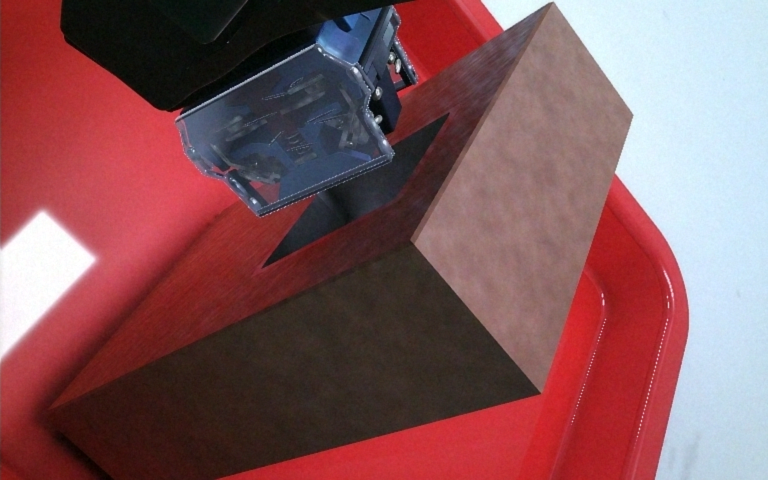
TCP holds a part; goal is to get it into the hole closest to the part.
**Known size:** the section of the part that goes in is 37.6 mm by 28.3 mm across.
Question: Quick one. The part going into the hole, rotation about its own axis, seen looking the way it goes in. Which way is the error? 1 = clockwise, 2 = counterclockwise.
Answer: 2
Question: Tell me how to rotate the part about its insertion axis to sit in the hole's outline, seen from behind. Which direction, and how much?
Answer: Clockwise, 9 degrees
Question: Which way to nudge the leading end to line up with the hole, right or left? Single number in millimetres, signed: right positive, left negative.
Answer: -3.6
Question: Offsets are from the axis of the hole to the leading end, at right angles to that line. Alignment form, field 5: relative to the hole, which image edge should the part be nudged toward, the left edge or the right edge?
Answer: Left edge
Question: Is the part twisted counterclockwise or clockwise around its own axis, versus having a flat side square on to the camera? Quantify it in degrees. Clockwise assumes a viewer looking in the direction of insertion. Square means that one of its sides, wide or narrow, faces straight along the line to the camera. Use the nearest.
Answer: Clockwise, 31°
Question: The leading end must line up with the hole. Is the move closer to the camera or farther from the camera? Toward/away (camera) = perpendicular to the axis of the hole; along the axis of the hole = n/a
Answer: Farther
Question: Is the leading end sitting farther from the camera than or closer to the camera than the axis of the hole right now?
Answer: Closer
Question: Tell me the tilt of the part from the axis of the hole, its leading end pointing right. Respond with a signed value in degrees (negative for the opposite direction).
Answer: -3
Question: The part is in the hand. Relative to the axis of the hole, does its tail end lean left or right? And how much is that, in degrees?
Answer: Right, 3°
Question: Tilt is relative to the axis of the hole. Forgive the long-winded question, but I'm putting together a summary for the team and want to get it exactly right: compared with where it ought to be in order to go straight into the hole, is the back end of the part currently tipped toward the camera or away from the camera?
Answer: Toward
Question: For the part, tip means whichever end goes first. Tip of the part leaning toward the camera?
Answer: No
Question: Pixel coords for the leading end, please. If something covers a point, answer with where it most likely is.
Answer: [340, 146]
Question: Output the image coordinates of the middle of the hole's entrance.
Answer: [354, 191]
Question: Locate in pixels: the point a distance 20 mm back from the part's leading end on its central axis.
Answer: [277, 61]
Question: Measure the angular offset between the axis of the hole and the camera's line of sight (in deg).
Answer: 77°
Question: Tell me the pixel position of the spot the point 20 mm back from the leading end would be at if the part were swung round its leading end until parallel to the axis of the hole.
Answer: [270, 63]
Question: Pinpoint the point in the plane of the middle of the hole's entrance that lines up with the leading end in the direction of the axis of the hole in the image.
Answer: [370, 181]
